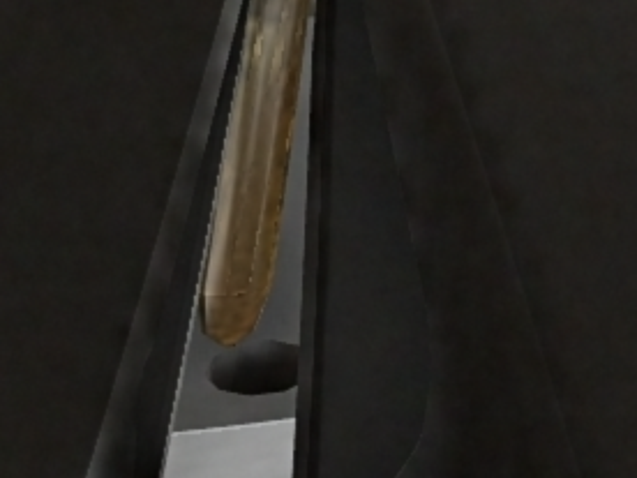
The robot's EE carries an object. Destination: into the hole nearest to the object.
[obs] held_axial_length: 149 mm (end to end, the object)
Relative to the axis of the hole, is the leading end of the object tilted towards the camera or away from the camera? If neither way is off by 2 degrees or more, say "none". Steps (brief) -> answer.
Leading end at (227, 341)
30 mm back along its center line: (254, 153)
If it were straight, that would be at (254, 184)
The difference has a component of 32.0 px away from the camera
At about 8.11 px/mm, that's 32.0 / 8.11 = 3.9 mm
Its rear end leans asin(3.9 / 30) = 7° that way, so its leading end points towards the camera
Final answer: towards
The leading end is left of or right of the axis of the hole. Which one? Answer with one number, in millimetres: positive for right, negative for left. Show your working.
Leading end at (227, 341), hole at (261, 367)
Gap along the axis ≈ 5.2 mm
Pushed straight in, it lands at (223, 362)
Its miss has a component of 38.6 px left
Scale that way ≈ 8.71 px/mm
Offset = 38.6 / 8.71 = 4.4 mm
Final answer: -4.4
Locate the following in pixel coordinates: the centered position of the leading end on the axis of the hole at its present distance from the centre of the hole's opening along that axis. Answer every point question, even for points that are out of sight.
(266, 346)
